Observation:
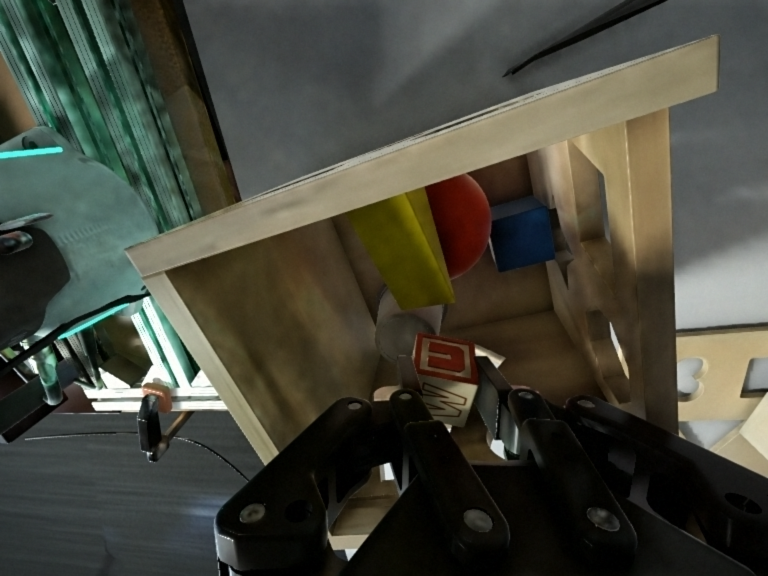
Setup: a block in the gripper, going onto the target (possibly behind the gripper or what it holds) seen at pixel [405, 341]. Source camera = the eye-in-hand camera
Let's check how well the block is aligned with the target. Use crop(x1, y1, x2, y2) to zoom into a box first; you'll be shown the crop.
crop(310, 200, 560, 450)
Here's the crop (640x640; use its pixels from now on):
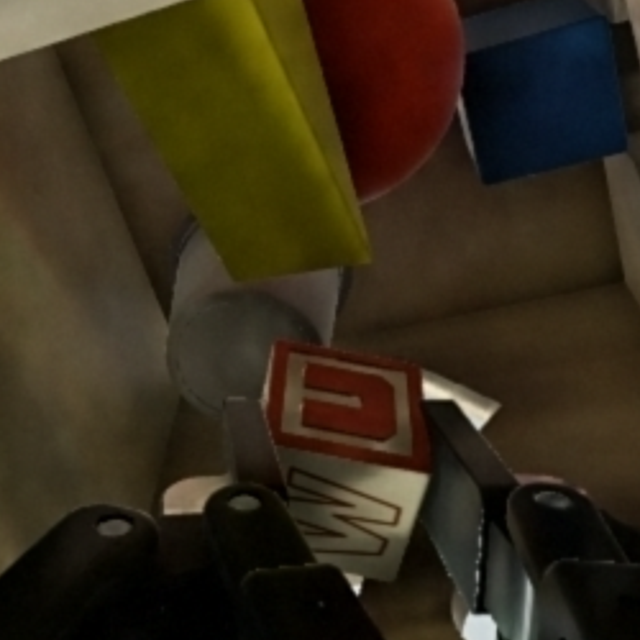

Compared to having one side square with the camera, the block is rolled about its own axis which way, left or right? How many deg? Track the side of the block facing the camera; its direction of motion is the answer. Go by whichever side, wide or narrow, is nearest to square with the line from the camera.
10° right

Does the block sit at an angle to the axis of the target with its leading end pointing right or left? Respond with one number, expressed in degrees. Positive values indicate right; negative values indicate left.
0

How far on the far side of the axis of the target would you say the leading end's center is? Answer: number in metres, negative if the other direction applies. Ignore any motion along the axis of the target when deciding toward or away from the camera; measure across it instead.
-0.0023

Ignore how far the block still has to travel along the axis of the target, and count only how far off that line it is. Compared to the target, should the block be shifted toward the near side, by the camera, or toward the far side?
Toward the far side, 2.3 mm.

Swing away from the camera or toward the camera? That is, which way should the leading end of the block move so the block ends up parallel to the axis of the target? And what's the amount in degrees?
5° away

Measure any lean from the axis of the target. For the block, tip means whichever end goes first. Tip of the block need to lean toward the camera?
No

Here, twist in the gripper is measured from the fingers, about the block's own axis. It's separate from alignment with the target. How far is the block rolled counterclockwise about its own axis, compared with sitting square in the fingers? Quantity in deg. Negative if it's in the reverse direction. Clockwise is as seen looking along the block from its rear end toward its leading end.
-5

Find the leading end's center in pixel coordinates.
(333, 404)

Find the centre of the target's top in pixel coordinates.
(244, 361)

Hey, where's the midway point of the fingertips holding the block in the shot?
(335, 447)

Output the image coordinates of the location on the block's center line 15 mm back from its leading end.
(332, 456)

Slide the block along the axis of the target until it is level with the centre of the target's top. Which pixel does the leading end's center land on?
(334, 362)

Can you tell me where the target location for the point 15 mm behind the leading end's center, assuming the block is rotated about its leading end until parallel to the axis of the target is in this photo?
(333, 451)
